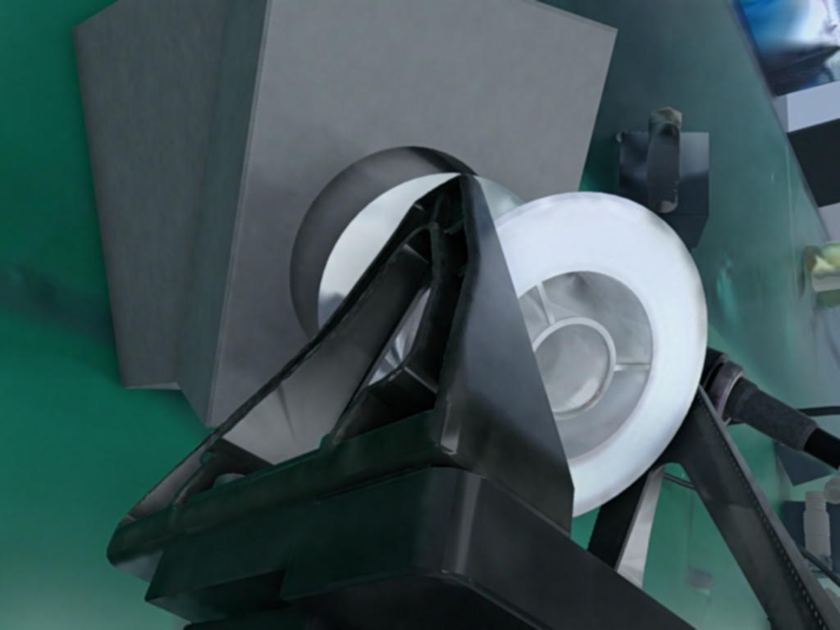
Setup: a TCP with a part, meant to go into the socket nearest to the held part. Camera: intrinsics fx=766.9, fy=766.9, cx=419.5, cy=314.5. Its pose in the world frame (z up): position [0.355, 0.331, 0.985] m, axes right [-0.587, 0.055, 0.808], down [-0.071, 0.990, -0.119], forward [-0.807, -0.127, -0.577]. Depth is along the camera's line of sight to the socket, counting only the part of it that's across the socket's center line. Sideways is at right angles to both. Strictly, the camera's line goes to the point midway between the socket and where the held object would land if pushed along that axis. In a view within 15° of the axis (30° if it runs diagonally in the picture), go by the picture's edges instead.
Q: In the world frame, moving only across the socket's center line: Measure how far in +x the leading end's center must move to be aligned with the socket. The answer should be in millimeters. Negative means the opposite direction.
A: -1
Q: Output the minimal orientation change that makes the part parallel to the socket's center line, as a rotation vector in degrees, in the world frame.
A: [-1, -6, 3]
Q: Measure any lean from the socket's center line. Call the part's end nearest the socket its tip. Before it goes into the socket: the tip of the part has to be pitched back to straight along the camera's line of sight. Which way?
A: Toward the lens
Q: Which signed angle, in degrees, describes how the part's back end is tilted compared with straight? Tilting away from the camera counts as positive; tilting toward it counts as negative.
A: -7°
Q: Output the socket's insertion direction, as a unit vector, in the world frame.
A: [-0.35, -0.43, -0.84]
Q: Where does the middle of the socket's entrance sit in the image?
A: [405, 266]
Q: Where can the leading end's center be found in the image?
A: [443, 302]
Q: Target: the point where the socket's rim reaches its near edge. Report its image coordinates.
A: [305, 213]
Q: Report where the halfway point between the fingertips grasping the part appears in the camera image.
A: [571, 301]
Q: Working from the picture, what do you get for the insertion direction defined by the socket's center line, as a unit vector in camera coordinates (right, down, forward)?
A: [-0.50, -0.30, 0.82]
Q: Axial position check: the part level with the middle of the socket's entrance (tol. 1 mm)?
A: No
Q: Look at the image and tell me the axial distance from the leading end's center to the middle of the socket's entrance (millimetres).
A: 24 mm
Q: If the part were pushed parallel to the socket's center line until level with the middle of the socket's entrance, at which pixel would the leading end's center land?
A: [399, 277]
